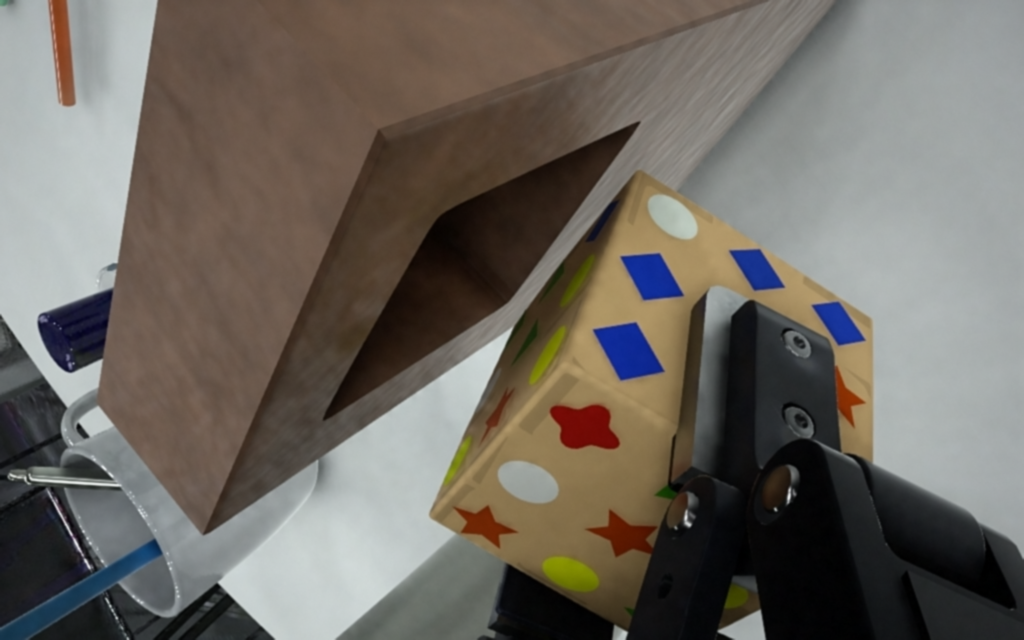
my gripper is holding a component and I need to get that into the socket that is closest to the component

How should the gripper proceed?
Swing the component's rear end 15 deg left and 16 deg toward the camera, pivoting on its leading end. Move the component 2.4 mm right. Then slide it straight in.

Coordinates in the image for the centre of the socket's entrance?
(481, 271)

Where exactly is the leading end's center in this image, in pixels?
(527, 339)

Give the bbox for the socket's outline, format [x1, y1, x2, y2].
[317, 114, 647, 426]

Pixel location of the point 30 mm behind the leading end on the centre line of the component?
(664, 422)

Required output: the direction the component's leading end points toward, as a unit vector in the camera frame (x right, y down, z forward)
[-0.85, -0.52, -0.11]

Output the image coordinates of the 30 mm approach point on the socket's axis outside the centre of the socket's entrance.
(593, 390)

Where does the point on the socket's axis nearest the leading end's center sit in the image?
(537, 330)

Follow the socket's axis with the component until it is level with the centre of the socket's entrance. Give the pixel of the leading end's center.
(471, 279)

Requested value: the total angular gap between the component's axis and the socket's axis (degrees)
22 deg
